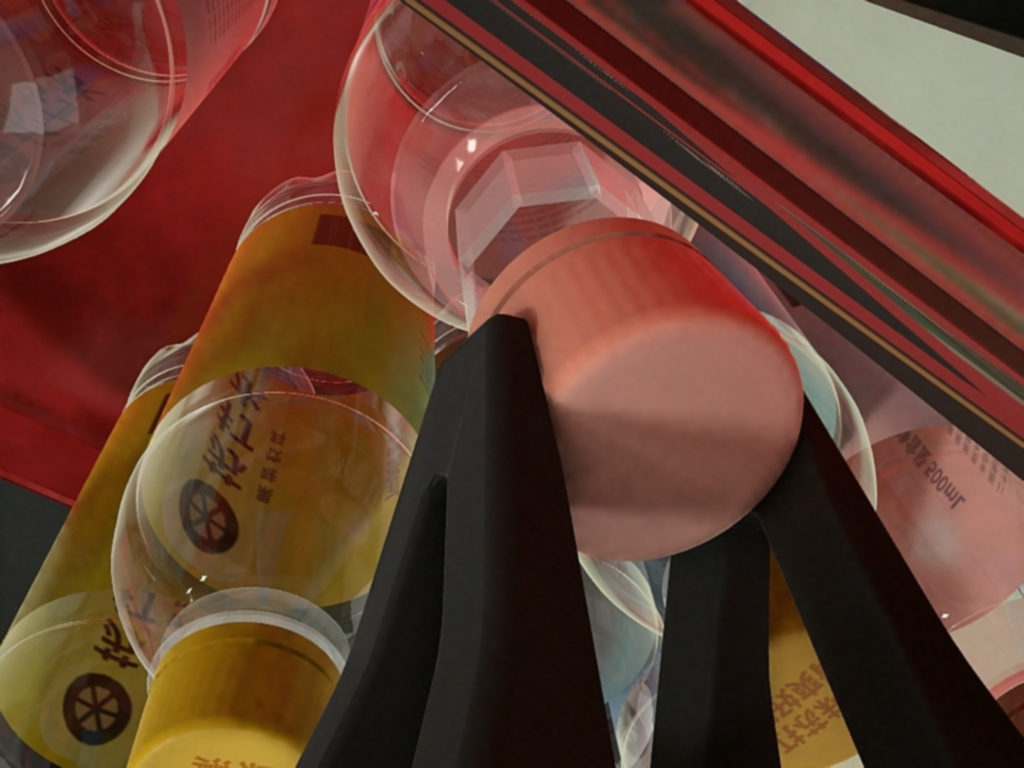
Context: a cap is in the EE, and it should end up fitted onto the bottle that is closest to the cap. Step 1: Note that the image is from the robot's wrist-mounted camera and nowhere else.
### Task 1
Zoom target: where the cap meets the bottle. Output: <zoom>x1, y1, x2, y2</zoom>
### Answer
<zoom>340, 90, 840, 590</zoom>
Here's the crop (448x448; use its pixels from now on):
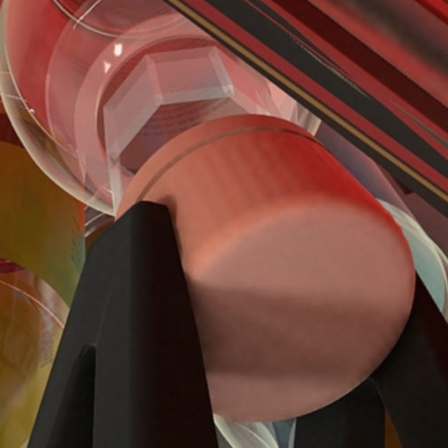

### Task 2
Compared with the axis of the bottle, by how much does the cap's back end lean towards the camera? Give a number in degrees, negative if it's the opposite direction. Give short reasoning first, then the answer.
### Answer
Leading end at [229, 227]
20 mm back along its center line: [295, 320]
If it were straight, that would be at [256, 312]
The difference has a component of 21.0 px further from the camera
At about 8.07 px/mm, that's 21.0 / 8.07 = 2.6 mm
Its back end leans asin(2.6 / 20) = 7° that way, so its leading end points nearer to the camera
Final answer: -7

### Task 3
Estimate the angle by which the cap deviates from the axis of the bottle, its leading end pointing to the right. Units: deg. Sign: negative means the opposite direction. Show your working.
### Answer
Leading end at [229, 227]
20 mm back along its center line: [295, 320]
If it were straight, that would be at [256, 312]
The difference has a component of 35.5 px to the right
At about 9.67 px/mm, that's 35.5 / 9.67 = 3.7 mm
Its back end leans asin(3.7 / 20) = 11° that way, so its leading end points to the left
Final answer: -11

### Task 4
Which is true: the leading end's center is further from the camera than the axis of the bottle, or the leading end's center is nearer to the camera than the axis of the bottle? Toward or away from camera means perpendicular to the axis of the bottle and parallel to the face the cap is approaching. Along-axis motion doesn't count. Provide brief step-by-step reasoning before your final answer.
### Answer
Leading end at [229, 227], bottle at [201, 176]
Gap along the axis ≈ 5.0 mm
Pushed straight on, it lands at [224, 210]
Its miss has a component of 38.8 px further from the camera
Scale that way ≈ 7.23 px/mm
Offset = 38.8 / 7.23 = 5.4 mm
Final answer: Further

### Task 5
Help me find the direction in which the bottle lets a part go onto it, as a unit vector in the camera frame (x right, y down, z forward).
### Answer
[-0.07, -0.47, 0.88]

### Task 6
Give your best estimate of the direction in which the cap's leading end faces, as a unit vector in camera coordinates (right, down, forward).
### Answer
[-0.28, -0.51, 0.81]

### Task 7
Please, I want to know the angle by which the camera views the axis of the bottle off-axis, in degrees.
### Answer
24

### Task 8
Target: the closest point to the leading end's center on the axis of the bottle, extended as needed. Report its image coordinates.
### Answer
[205, 193]
